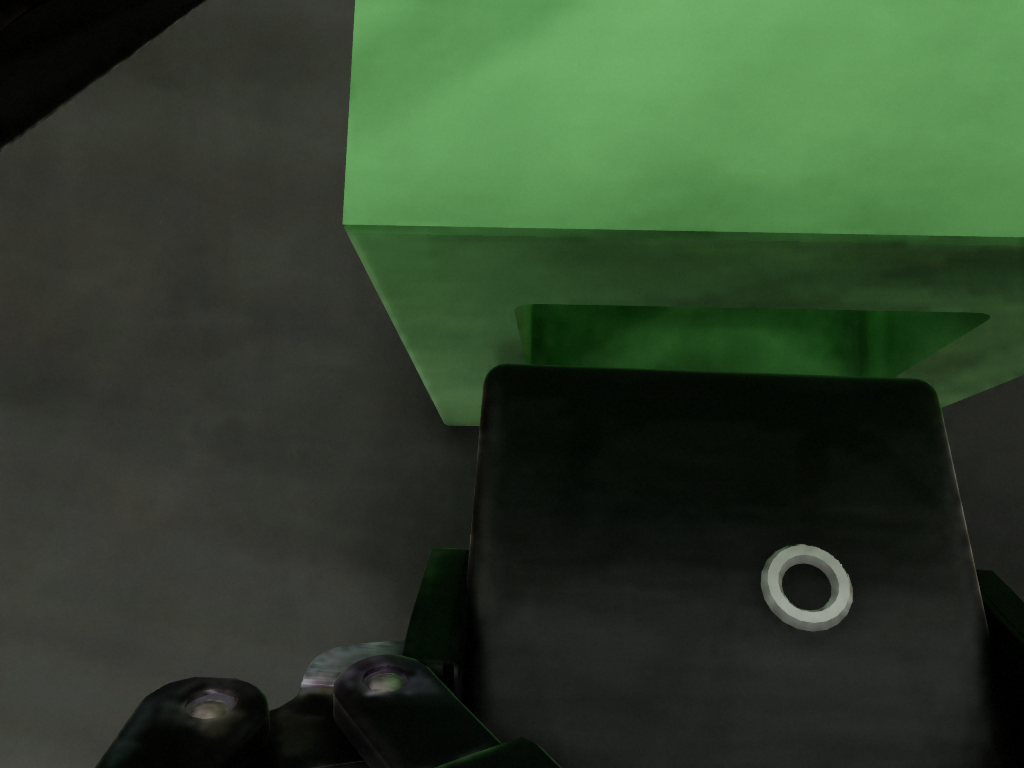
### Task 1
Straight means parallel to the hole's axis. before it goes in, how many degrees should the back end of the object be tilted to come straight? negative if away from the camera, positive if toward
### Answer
-23°
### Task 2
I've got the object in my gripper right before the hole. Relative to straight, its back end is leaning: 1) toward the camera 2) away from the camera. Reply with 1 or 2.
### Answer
1
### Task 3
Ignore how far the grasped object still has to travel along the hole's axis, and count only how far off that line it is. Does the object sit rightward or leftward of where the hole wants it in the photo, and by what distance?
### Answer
Leftward, 6.4 mm
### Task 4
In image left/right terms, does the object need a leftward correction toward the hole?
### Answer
No
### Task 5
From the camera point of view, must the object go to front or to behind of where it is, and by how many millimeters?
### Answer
To front, 4.0 mm
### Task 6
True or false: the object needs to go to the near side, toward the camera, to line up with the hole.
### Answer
True
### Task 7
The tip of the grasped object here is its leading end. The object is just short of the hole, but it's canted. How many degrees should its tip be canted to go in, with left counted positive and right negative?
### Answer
-3°
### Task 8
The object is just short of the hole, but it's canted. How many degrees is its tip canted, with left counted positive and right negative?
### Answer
+3°
